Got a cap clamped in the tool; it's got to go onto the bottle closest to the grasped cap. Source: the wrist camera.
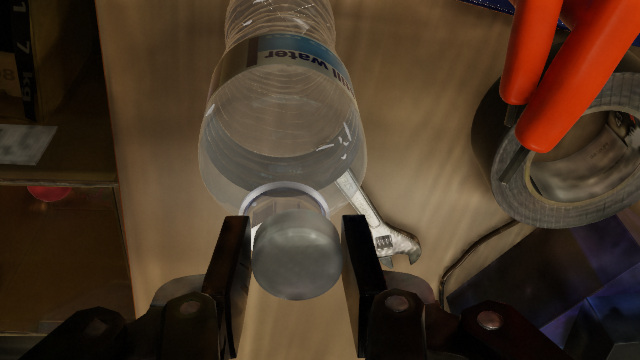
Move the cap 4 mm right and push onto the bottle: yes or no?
No. That move goes the wrong way. Tilt the cap's back end 7° to the far side, pivoting on its leading end. Shift the cap 4 mm left. Then guide it straight on.

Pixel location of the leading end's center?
[297, 245]

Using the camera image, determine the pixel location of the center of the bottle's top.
[283, 241]

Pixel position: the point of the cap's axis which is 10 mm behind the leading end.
[296, 267]

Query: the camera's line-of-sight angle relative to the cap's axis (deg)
39°

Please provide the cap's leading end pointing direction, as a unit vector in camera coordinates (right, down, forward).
[-0.04, -0.53, 0.85]

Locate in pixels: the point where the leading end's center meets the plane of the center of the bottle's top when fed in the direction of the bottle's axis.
[296, 237]

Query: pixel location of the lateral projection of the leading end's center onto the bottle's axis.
[283, 249]
